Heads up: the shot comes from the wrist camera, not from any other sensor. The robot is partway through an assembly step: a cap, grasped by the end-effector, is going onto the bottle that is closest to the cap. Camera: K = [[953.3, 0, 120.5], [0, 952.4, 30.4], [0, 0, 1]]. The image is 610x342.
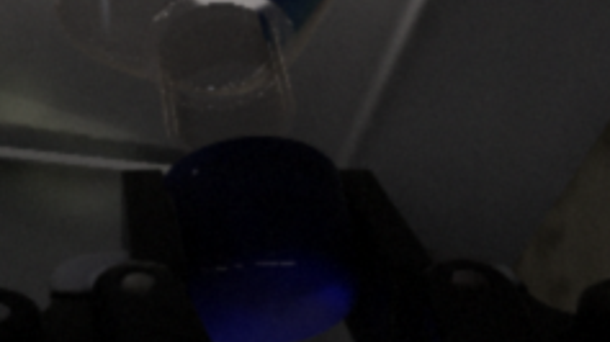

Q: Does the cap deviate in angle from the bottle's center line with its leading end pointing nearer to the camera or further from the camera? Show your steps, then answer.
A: If it were straight, the cap would be seen about 45° from end-on
It's seen about 56° from end-on
Its tail end leans 56 - 45 = 11° further from the camera, so its leading end points nearer to the camera
So: Nearer

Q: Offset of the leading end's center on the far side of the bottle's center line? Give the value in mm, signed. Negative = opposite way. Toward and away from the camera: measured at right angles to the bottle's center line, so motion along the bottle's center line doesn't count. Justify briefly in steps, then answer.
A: Leading end at [248, 191], bottle at [229, 115]
Gap along the axis ≈ 22.6 mm
Pushed straight on, it lands at [232, 107]
Its miss has a component of 7.8 px nearer to the camera
Scale that way ≈ 4.01 px/mm
Offset = 7.8 / 4.01 = 1.9 mm
So: -1.9
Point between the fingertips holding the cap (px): [240, 218]
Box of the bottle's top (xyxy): [163, 62, 295, 164]
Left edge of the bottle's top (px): [163, 127]
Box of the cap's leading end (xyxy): [157, 134, 340, 240]
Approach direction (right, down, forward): [-0.03, -0.57, 0.82]
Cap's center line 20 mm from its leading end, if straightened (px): [266, 283]
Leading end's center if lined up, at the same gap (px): [245, 200]
